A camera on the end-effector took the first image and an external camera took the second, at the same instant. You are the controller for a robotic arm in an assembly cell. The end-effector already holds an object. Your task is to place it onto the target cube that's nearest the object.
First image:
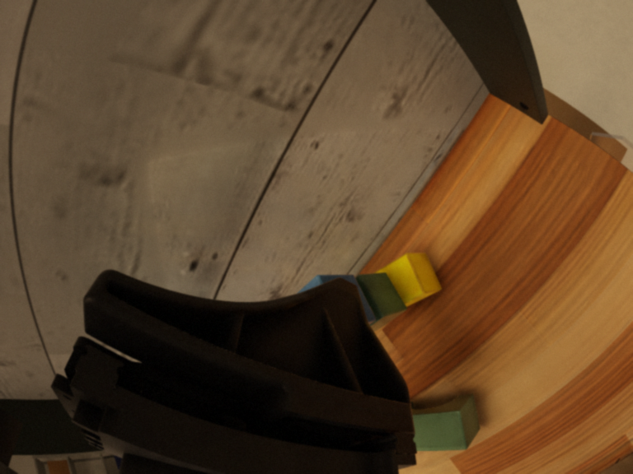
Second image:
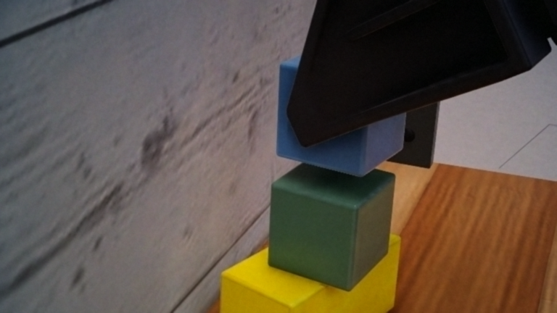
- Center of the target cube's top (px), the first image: (354, 307)
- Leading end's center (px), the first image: (348, 308)
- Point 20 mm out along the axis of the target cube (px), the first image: (331, 312)
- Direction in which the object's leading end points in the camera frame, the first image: [0.71, 0.09, 0.70]
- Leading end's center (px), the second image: (340, 153)
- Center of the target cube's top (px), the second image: (334, 177)
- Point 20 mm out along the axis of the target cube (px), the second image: (339, 116)
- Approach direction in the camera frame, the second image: [-0.04, 0.92, 0.39]
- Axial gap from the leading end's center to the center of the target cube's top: 7.6 mm
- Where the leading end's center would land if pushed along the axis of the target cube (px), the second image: (338, 176)
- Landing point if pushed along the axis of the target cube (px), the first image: (356, 307)
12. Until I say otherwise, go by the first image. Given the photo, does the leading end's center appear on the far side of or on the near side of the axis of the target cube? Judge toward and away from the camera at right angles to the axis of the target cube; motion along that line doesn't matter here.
Near side
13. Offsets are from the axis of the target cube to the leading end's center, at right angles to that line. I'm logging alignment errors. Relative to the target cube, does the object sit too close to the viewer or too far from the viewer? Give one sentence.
It sits too close to the viewer.
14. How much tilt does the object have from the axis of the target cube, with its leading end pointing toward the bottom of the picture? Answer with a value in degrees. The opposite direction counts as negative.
2
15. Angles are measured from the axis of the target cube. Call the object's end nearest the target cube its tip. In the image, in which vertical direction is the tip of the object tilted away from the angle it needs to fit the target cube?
Down
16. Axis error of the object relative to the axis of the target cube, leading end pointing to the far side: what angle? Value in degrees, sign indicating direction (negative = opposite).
1
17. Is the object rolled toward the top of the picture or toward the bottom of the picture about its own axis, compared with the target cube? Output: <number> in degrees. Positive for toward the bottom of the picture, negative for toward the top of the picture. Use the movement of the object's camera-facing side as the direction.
2
